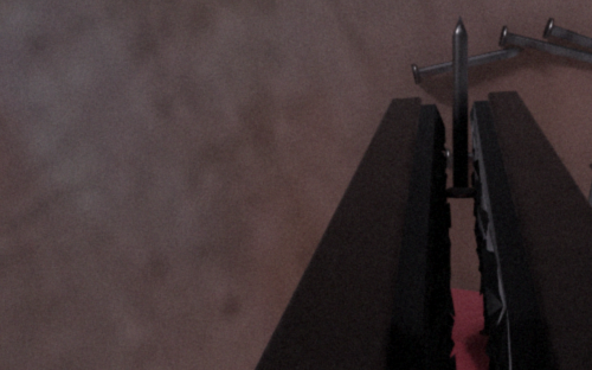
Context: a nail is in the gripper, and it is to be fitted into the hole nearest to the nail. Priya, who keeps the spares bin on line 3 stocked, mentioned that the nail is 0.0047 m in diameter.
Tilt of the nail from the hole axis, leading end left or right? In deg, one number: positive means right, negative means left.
-8

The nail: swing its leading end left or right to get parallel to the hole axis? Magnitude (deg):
right, 8 degrees

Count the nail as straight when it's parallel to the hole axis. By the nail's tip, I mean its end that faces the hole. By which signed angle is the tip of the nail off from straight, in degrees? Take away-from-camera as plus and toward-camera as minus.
+5°

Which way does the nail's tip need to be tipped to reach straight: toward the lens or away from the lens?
Toward the lens, by 5°.

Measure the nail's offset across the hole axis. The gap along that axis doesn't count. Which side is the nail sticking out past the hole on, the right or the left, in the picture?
left

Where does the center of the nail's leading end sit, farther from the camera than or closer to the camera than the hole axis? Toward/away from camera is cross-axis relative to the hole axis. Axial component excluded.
closer

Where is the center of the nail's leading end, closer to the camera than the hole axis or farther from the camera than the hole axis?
closer

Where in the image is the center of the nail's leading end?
(460, 196)

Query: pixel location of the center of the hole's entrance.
(498, 330)

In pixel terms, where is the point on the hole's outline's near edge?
(499, 335)

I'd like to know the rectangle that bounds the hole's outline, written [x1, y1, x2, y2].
[478, 324, 518, 335]

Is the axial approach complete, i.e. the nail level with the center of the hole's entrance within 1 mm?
no

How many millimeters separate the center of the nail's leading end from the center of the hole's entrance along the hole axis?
19.5 mm

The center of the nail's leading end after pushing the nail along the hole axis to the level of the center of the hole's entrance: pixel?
(480, 338)
